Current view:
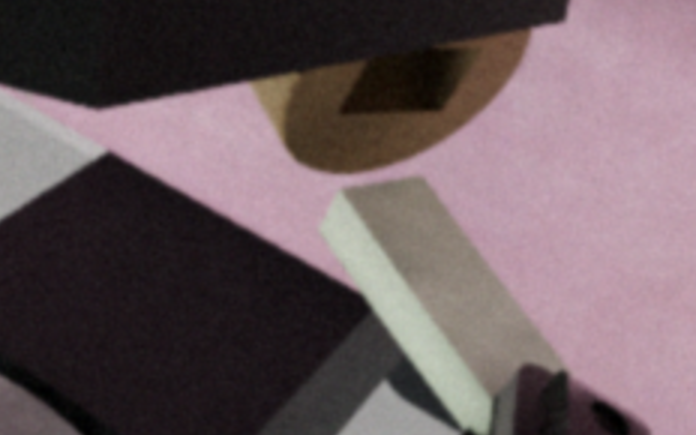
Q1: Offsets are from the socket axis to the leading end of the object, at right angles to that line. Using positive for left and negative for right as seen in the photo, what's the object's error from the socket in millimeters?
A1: +17 mm
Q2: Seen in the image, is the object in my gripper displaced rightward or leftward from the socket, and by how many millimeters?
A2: Leftward, 17 mm
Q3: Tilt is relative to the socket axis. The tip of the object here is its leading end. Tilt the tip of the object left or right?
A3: Right
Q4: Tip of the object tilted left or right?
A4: Left
